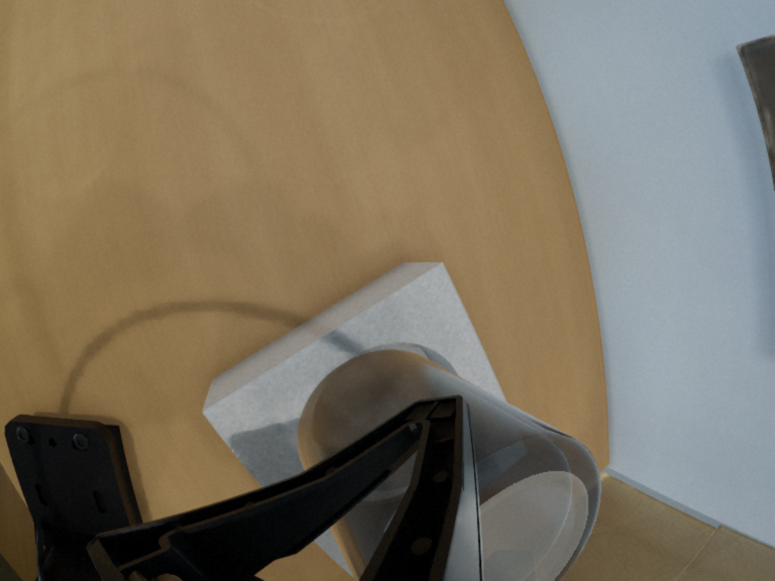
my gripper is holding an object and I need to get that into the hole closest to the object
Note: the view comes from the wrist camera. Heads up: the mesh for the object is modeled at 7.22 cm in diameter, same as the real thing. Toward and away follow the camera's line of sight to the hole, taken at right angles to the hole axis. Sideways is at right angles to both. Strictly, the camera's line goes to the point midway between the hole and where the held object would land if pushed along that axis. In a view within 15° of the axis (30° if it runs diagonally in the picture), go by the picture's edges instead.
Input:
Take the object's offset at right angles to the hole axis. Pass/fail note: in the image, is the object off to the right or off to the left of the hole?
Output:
Off to the left
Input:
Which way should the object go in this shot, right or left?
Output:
It should go right.
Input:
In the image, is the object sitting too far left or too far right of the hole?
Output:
Left
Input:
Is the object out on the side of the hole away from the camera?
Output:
No
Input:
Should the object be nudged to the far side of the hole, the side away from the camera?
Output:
Yes
